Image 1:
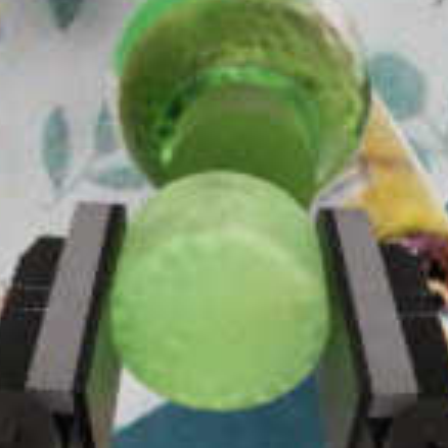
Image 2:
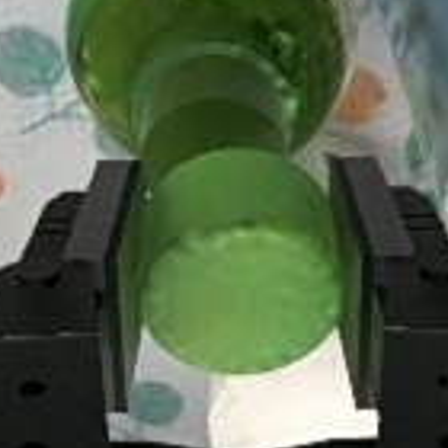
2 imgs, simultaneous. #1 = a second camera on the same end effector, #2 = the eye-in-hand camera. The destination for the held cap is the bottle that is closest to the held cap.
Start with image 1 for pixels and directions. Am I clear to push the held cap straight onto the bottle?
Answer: Not yet. Move the held cap 0.32 cm right and 0.27 cm toward the camera. Then push it straight on.
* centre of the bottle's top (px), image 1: (241,181)
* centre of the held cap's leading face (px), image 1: (221,261)
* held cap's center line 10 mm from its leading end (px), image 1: (219,297)
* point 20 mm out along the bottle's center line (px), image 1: (243,235)
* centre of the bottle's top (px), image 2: (214,165)
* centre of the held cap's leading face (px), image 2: (236,229)
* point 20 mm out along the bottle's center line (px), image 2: (216,232)
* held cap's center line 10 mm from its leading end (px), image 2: (239,270)
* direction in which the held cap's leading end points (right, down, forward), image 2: [-0.06, -0.42, 0.91]
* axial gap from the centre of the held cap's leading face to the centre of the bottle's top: 2.34 cm
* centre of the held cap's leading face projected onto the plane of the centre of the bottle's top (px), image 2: (232,151)
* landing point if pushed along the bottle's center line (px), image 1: (223,195)
